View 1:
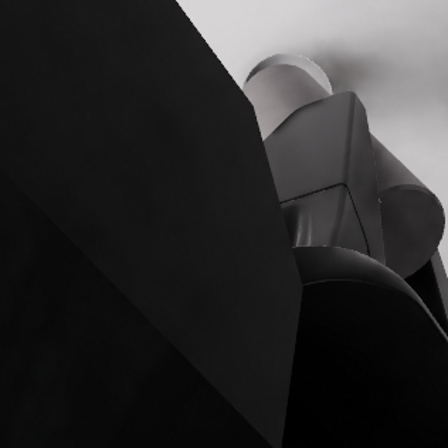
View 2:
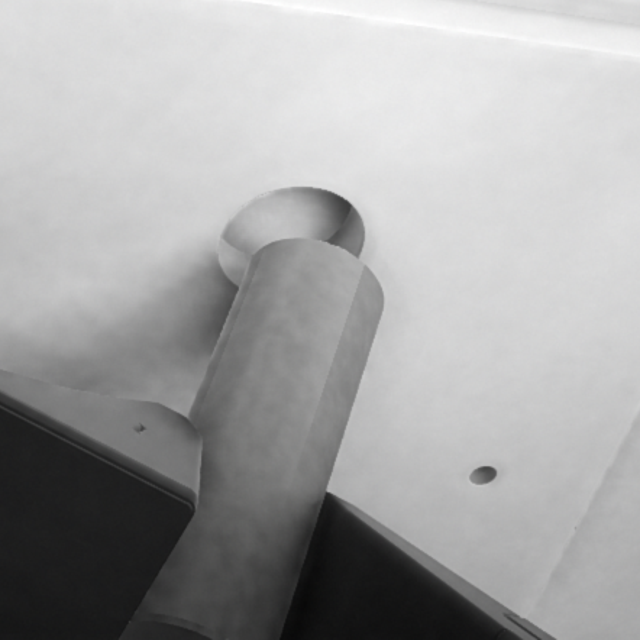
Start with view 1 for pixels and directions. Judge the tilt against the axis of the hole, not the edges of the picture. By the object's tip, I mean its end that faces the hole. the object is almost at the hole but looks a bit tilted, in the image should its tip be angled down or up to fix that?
its tip should be angled down.
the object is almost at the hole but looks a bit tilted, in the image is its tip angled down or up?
its tip is angled up.
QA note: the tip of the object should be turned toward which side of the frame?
Right
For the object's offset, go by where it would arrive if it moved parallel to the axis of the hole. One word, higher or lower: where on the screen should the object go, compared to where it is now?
lower
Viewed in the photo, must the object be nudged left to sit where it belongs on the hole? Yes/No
No
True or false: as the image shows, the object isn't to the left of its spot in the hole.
False
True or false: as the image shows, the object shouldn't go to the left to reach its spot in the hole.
True
